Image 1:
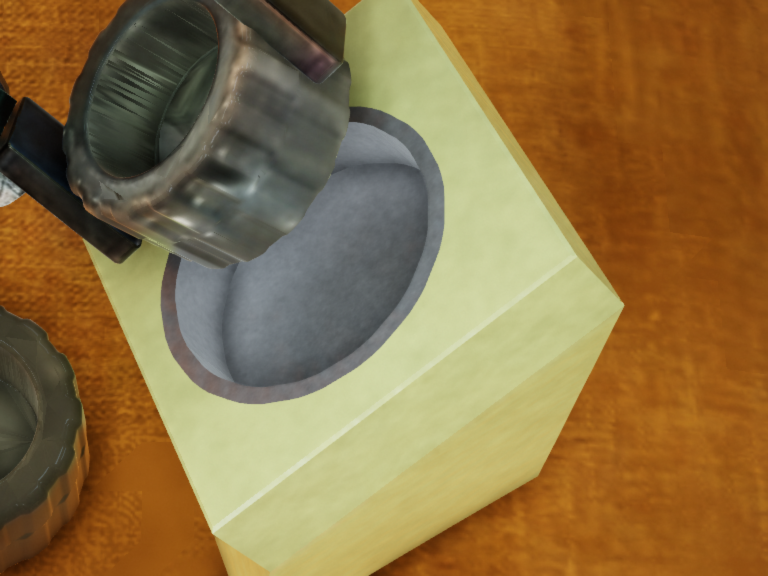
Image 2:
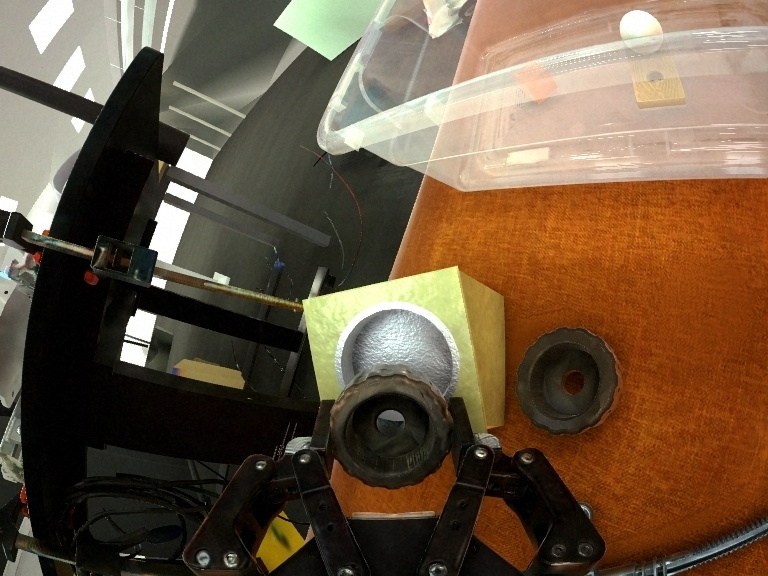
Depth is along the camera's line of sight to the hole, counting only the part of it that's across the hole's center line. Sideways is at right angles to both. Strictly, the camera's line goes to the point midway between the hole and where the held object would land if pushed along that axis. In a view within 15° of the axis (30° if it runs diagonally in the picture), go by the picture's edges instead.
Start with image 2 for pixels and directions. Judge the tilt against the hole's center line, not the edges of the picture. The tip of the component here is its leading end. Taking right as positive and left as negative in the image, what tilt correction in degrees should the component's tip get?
13°
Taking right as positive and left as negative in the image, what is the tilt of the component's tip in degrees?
-13°
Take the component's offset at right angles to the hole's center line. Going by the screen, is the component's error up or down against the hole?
The error is down on the screen.
